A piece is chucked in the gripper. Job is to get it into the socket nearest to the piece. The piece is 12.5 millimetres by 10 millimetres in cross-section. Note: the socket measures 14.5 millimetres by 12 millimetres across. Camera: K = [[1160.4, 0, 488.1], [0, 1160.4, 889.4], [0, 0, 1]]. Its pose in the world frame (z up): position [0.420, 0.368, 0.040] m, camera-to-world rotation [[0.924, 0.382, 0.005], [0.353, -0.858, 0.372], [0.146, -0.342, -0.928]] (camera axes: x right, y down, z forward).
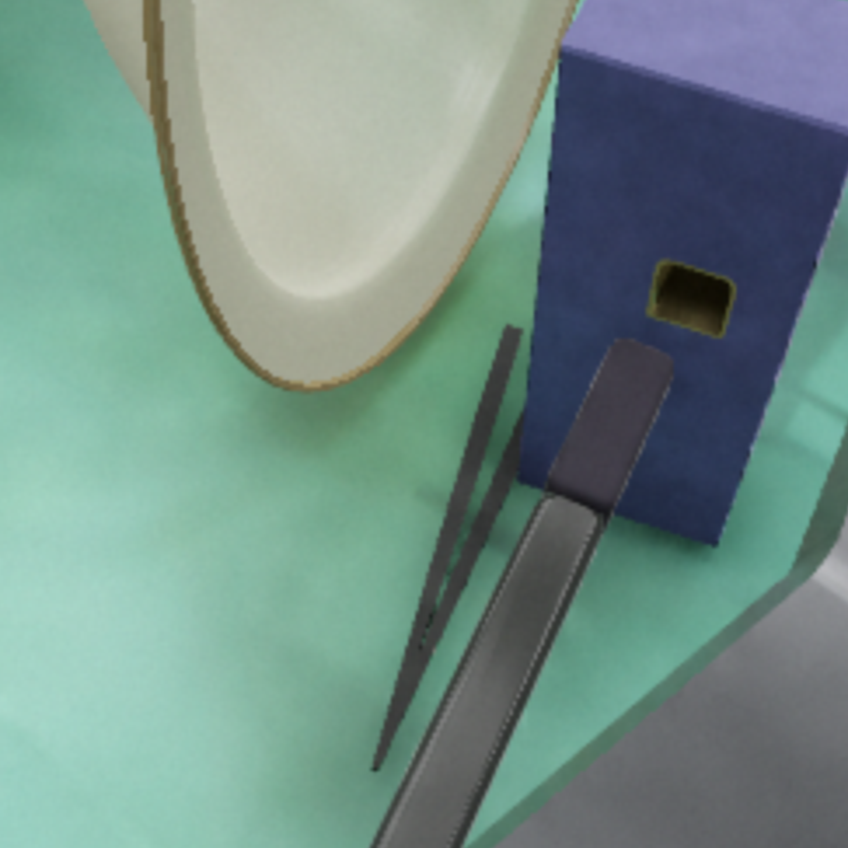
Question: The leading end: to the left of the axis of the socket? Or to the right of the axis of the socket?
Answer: Left
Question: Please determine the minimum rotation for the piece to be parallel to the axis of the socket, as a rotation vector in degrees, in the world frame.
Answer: [1, 0, 1]
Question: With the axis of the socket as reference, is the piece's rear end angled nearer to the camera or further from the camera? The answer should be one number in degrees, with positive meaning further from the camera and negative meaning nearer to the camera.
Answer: -1
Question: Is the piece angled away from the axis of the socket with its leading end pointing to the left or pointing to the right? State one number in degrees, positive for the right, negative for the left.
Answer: 1
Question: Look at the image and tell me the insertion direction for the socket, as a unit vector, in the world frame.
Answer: [0.00, 1.00, 0.00]
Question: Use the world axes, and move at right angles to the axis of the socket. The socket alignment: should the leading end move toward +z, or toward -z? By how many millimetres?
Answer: -z, 4.0 mm
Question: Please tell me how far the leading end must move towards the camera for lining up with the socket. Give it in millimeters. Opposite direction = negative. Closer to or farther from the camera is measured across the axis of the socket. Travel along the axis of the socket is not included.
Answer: -3.8
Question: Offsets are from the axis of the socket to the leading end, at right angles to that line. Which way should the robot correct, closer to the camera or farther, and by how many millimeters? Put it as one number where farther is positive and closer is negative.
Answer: +3.8 mm
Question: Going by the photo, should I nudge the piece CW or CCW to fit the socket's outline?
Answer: Nudge it 7° CCW.
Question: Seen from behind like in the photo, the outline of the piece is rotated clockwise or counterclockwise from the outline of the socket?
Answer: clockwise
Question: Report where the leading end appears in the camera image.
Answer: (642, 362)
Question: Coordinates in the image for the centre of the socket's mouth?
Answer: (691, 298)
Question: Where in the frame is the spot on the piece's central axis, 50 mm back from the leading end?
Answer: (547, 566)
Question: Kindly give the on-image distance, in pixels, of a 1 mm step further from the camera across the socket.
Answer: 4.5
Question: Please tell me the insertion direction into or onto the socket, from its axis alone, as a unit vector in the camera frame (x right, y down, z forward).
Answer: [0.35, -0.86, 0.37]
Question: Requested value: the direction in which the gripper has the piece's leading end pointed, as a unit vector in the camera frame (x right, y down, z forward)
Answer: [0.37, -0.85, 0.38]
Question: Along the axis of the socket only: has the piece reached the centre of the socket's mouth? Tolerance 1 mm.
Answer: No
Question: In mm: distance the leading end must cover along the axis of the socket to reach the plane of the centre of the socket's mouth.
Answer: 24.3 mm
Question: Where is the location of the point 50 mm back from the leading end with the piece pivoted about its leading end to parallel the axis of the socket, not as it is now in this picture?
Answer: (551, 570)
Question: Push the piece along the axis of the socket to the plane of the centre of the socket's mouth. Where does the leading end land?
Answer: (681, 274)
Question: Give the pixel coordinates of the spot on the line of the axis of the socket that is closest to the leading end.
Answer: (653, 386)
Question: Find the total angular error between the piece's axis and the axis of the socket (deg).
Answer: 1 degree
